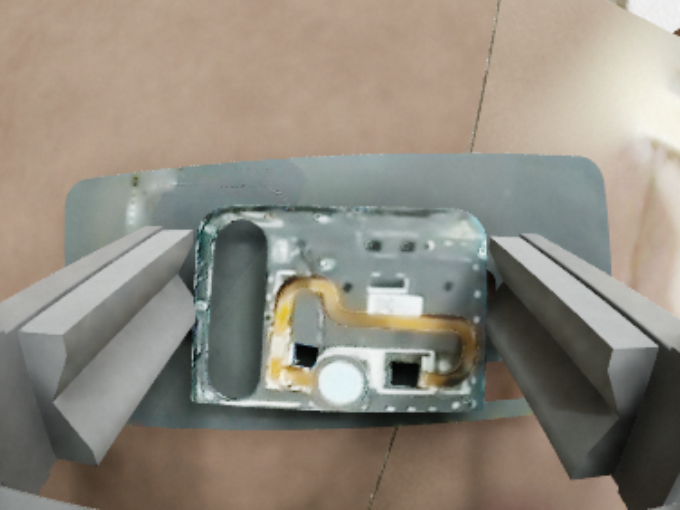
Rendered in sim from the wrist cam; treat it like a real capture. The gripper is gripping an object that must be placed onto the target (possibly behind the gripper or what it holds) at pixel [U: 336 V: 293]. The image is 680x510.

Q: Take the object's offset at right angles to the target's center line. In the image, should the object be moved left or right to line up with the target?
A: Left
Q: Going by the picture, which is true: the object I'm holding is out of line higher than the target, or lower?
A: lower
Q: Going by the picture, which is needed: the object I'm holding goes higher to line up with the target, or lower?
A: higher
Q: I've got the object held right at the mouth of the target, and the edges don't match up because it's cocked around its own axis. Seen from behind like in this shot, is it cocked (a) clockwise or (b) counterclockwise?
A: a
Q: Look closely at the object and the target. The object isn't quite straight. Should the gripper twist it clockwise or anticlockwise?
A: anticlockwise
